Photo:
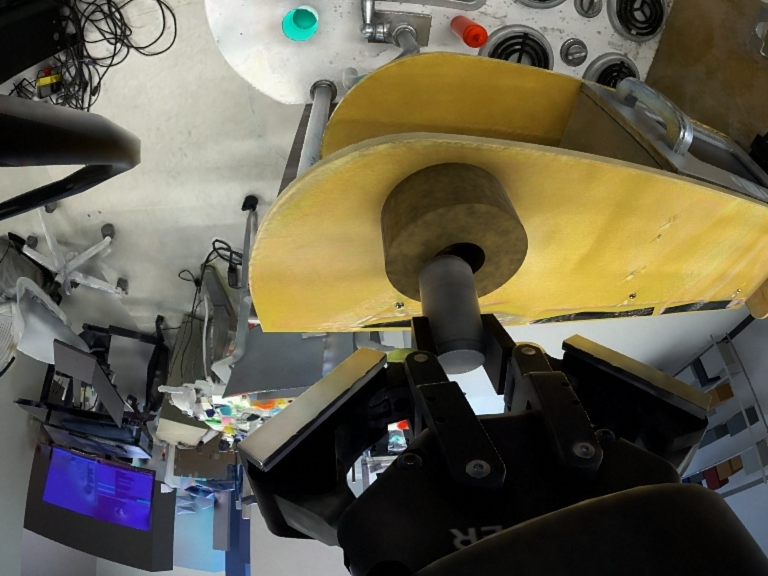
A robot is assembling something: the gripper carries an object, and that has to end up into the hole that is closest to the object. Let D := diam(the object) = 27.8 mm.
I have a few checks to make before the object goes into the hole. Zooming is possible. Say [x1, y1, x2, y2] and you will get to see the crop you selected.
[350, 200, 520, 370]
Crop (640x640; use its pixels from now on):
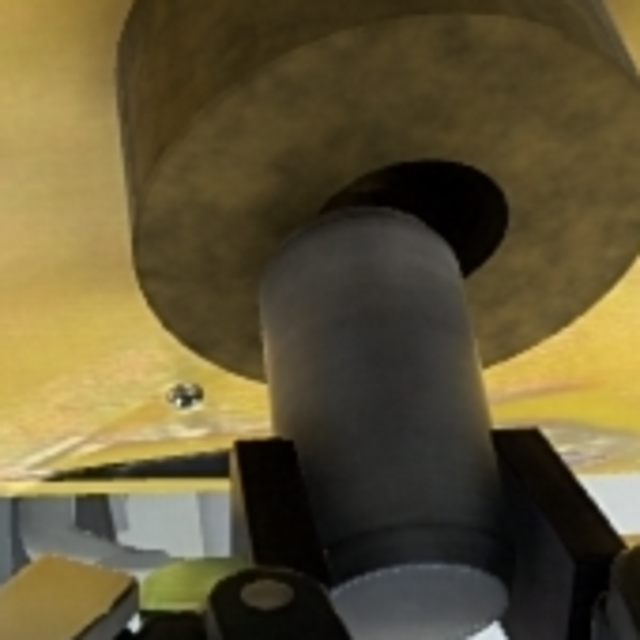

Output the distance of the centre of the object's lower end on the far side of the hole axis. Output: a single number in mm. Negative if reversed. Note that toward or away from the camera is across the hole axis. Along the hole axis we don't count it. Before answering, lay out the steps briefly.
Leading end at (356, 265), hole at (409, 233)
Gap along the axis ≈ 2.2 mm
Pushed straight in, it lands at (353, 254)
Its miss has a component of 5.8 px away from the camera
Scale that way ≈ 4.65 px/mm
Offset = 5.8 / 4.65 = 1.2 mm
So: 1.2

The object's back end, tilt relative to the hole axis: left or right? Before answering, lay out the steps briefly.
Leading end at (356, 265)
50 mm back along its center line: (404, 584)
If it were straight, that would be at (427, 586)
The difference has a component of 21.2 px left
At about 8.49 px/mm, that's 21.2 / 8.49 = 2.5 mm
Its back end leans asin(2.5 / 50) = 3° that way, so its leading end points right
So: Left

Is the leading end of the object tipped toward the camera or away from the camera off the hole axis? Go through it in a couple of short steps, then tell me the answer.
Leading end at (356, 265)
50 mm back along its center line: (404, 584)
If it were straight, that would be at (427, 586)
The difference has a component of 6.3 px toward the camera
At about 3.73 px/mm, that's 6.3 / 3.73 = 1.7 mm
Its back end leans asin(1.7 / 50) = 2° that way, so its leading end points away from the camera
So: Away
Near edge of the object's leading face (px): (339, 205)
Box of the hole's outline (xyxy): [307, 160, 508, 300]
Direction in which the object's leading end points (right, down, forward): [-0.02, -0.77, 0.64]
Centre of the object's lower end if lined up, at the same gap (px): (412, 245)
